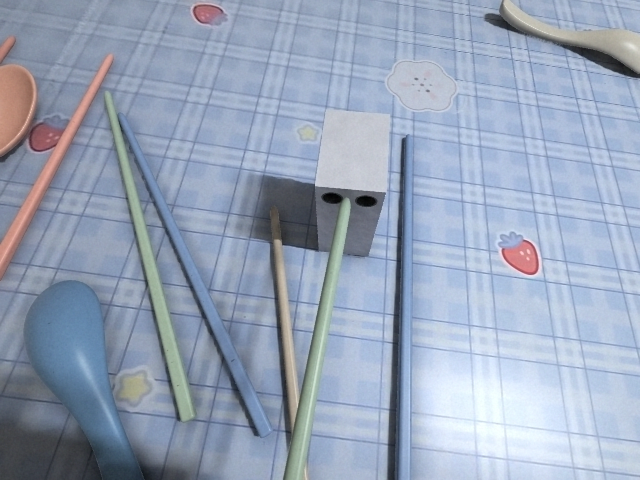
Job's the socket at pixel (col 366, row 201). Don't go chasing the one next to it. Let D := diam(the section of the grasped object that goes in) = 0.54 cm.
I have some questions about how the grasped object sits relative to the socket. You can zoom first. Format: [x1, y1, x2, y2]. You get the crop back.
[290, 170, 390, 270]
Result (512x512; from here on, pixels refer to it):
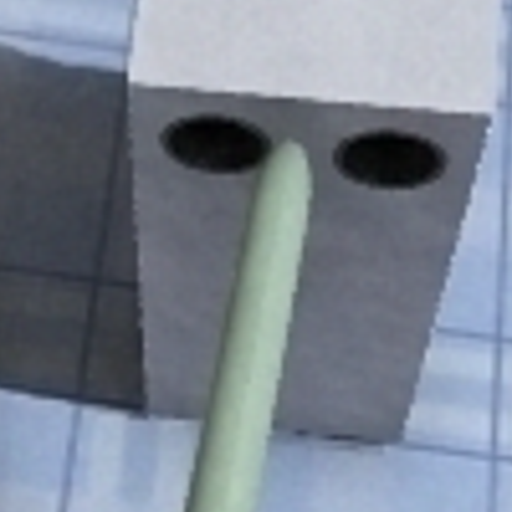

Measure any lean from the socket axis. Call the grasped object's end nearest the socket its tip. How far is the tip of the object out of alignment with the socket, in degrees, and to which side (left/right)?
4.4 degrees, right

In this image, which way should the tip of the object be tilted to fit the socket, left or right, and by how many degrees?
Left, 4.4 degrees

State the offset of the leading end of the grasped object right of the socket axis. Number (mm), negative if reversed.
-9

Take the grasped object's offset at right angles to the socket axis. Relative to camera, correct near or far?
Far

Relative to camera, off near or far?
Near

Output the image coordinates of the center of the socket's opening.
(389, 160)

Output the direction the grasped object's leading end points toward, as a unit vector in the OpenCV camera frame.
[0.19, -0.89, 0.42]

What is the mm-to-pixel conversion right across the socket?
11.3

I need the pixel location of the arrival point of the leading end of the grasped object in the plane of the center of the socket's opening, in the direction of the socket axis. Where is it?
(292, 127)

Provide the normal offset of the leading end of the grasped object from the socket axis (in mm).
10 mm
